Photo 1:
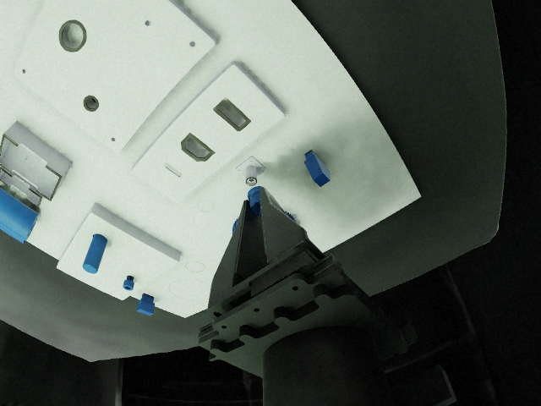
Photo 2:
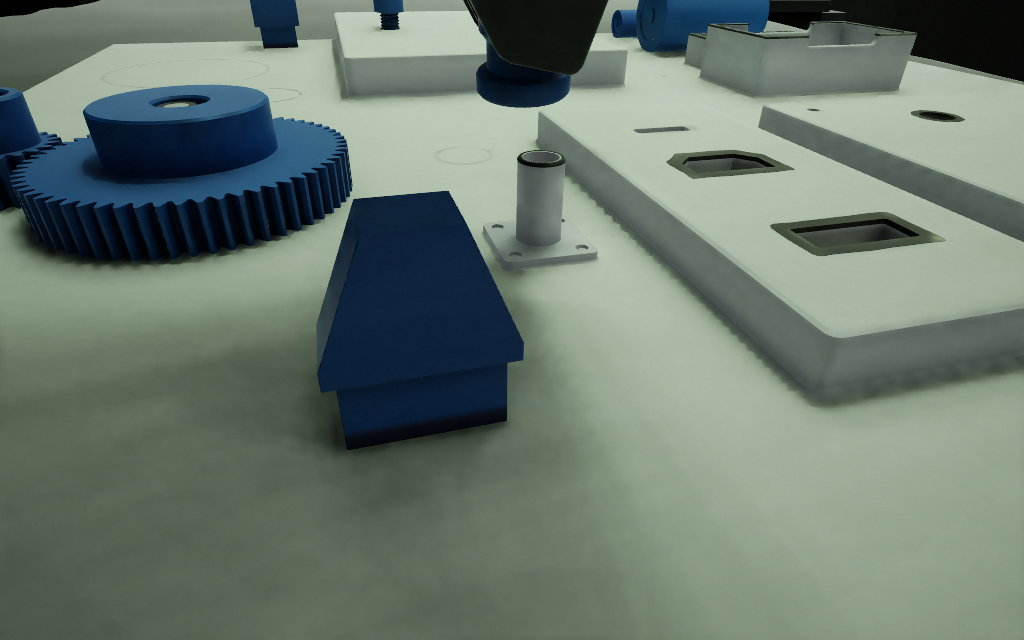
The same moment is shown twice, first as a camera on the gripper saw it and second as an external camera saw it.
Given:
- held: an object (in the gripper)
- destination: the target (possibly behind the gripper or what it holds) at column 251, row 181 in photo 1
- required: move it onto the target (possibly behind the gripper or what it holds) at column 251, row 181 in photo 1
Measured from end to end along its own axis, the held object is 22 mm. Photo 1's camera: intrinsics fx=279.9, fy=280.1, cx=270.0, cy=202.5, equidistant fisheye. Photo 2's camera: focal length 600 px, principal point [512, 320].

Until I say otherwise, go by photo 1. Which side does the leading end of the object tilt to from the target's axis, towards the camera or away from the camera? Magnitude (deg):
Away, 3°
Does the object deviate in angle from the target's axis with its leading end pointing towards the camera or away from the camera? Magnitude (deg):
Away, 3°
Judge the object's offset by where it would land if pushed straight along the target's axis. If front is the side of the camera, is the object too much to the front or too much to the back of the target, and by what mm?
Too much to the back, 2 mm.
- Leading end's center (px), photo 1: [257, 193]
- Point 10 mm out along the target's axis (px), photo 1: [251, 191]
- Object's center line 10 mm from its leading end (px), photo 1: [259, 203]
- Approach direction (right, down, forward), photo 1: [-0.07, -0.70, 0.71]
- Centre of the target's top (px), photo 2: [541, 156]
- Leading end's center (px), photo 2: [523, 91]
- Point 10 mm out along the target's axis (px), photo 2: [543, 95]
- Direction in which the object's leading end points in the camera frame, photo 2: [0.00, 0.77, 0.64]
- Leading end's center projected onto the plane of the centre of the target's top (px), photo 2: [521, 161]
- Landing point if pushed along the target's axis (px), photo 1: [256, 183]
